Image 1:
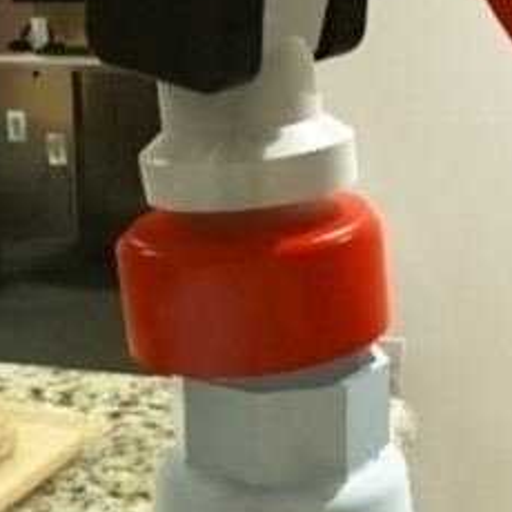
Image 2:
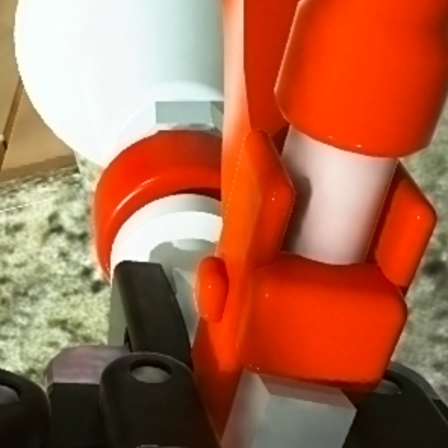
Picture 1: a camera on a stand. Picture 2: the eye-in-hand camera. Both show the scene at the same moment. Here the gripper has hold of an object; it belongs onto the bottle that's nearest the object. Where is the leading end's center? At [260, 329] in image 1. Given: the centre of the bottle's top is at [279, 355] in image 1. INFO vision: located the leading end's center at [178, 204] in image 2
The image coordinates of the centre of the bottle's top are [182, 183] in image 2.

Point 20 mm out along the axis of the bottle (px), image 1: [277, 198]
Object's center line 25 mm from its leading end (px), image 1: [237, 135]
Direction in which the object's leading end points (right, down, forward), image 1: [0.10, 0.96, 0.25]
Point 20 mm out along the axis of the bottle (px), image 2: [186, 234]
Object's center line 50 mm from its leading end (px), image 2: [212, 377]
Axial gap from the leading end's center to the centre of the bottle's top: 3 mm
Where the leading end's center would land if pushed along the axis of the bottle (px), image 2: [177, 198]
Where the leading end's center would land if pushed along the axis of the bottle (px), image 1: [261, 349]
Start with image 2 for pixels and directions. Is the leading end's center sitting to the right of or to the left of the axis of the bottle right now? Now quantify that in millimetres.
Left, 1 mm
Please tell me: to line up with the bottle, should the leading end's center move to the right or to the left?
Right
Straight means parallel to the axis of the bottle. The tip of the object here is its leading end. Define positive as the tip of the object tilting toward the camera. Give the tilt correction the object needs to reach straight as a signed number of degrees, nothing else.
-4
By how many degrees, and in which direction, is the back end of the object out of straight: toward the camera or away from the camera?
4°, away from the camera
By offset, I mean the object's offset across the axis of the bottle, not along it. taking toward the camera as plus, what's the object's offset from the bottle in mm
-3 mm
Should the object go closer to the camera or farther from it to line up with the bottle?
Closer
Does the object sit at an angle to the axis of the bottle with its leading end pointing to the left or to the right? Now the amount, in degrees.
Left, 4°
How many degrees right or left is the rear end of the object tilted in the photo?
4° right.
